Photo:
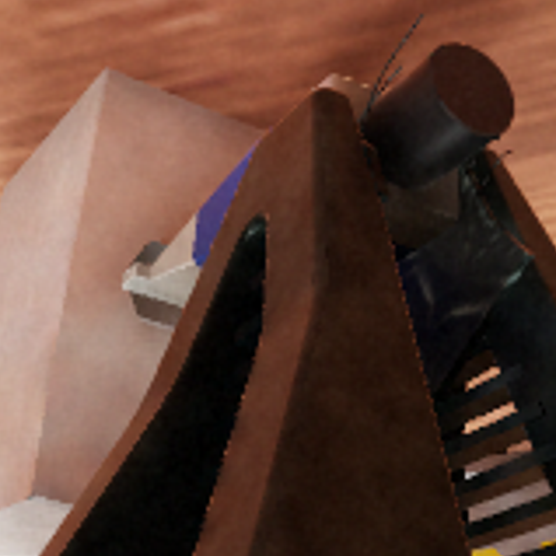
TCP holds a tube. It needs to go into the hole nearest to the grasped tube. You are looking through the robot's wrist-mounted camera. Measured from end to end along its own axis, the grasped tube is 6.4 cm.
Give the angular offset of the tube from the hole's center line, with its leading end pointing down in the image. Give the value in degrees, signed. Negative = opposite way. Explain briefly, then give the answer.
Leading end at (193, 303)
50 mm back along its center line: (395, 149)
If it were straight, that would be at (402, 157)
The difference has a component of 9.8 px up in the image
At about 9.18 px/mm, that's 9.8 / 9.18 = 1.1 mm
Its back end leans asin(1.1 / 50) = 1° that way, so its leading end points down in the image
So: 1

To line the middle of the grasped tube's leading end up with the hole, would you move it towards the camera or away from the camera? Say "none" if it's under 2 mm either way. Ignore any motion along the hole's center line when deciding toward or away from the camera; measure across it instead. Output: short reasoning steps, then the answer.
Leading end at (193, 303), hole at (200, 297)
Gap along the axis ≈ 1.9 mm
Pushed straight in, it lands at (187, 307)
Its miss has a component of 16.4 px towards the camera
Scale that way ≈ 5.77 px/mm
Offset = 16.4 / 5.77 = 2.8 mm
So: away
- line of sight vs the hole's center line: 34 degrees
